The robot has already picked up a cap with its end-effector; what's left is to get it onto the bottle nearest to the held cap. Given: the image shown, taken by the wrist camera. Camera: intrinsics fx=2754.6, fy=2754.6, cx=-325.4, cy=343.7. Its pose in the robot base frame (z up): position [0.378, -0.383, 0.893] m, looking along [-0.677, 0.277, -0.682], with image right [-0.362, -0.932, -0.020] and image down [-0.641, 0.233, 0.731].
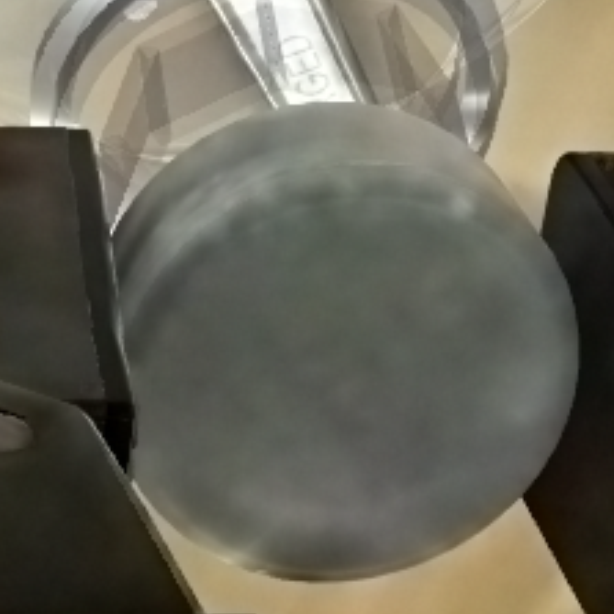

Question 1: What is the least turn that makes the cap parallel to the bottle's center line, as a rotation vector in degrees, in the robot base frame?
[-6, -19, 0]
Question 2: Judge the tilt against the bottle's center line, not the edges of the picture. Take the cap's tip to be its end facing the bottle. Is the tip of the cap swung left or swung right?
It's swung left.
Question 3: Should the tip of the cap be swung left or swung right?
It should be swung right.
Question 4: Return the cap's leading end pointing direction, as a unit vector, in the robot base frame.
[-0.32, 0.10, -0.94]
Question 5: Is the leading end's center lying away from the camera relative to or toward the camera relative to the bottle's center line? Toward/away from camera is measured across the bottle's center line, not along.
away
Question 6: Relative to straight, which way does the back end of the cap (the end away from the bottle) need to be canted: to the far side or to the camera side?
Far side
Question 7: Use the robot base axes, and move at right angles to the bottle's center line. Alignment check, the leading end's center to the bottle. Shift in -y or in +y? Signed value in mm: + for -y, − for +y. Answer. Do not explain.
+0.2
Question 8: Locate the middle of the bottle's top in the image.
(290, 207)
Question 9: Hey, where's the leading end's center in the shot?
(310, 309)
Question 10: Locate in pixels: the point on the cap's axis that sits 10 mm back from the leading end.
(340, 389)
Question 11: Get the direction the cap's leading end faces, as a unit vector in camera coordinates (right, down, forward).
[0.04, -0.46, 0.89]
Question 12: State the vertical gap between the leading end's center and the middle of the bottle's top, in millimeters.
6.2 mm
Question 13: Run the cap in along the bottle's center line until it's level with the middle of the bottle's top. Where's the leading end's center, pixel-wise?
(296, 236)
